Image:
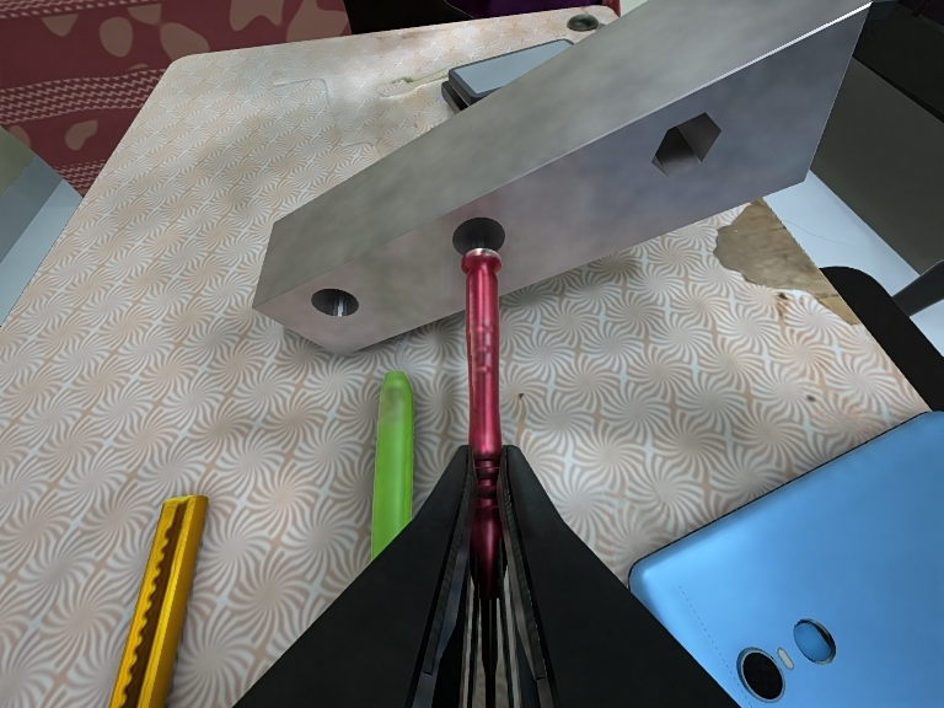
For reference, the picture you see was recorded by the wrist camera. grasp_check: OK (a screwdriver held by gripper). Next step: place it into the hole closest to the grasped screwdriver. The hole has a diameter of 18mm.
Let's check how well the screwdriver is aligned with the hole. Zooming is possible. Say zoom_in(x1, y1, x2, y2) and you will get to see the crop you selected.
zoom_in(370, 180, 600, 410)
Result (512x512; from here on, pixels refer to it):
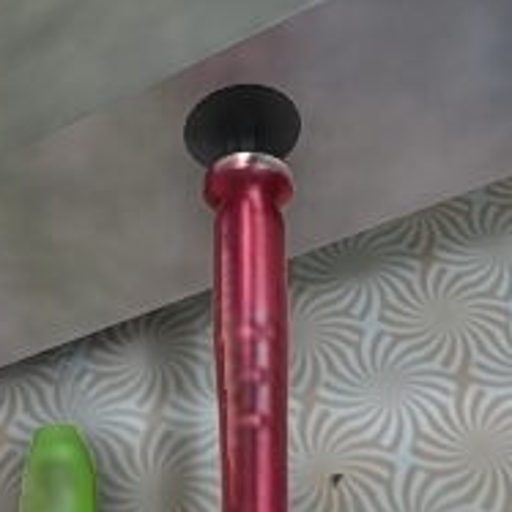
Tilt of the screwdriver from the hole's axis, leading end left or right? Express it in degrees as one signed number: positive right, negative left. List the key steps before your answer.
Leading end at x=247, y=176
50 mm back along its center line: x=254, y=497
If it were straight, that would be at x=291, y=480
The difference has a component of 40.2 px left
At about 8.12 px/mm, that's 40.2 / 8.12 = 5.0 mm
Its back end leans asin(5.0 / 50) = 6° that way, so its leading end points right
Final answer: 6
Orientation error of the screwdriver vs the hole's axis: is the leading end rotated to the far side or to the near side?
Near side
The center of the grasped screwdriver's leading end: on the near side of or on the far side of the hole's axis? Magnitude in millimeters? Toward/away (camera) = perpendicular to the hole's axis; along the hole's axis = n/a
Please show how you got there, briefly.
Leading end at x=247, y=176, hole at x=242, y=132
Gap along the axis ≈ 7.3 mm
Pushed straight in, it lands at x=243, y=142
Its miss has a component of 10.0 px to the far side
Scale that way ≈ 4.91 px/mm
Offset = 10.0 / 4.91 = 2.0 mm
Final answer: Far side, 2.0 mm
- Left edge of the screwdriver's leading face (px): x=203, y=180
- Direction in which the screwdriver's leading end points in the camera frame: [-0.01, -0.92, 0.40]
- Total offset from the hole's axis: 2.0 mm
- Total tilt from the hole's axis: 8°
